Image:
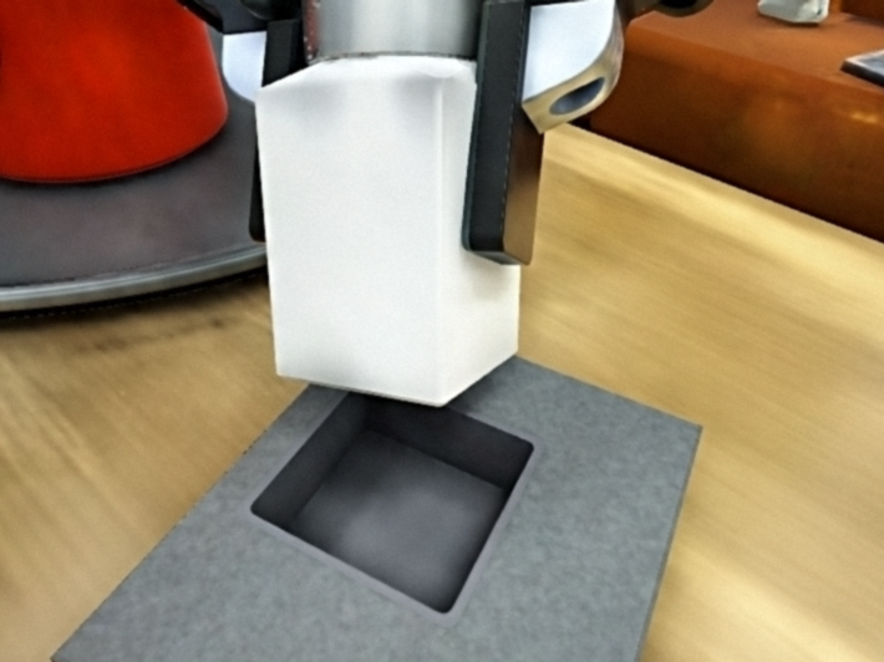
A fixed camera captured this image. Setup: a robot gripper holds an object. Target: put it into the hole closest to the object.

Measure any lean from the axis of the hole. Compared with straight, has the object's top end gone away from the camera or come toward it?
Away
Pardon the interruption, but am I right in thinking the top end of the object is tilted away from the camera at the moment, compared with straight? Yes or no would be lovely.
Yes
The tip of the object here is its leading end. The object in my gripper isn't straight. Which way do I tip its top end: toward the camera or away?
Toward the camera.
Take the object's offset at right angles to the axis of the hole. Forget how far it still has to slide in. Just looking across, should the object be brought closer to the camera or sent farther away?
closer
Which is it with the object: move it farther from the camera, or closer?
Move it closer to the camera, 15.4 mm.
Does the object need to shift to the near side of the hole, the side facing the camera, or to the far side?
near
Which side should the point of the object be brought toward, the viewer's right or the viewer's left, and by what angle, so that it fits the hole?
The viewer's left, 3°
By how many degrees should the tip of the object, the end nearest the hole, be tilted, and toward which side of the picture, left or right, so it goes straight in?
3° to the left
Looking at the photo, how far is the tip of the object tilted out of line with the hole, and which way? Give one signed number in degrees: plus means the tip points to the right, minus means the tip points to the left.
3°
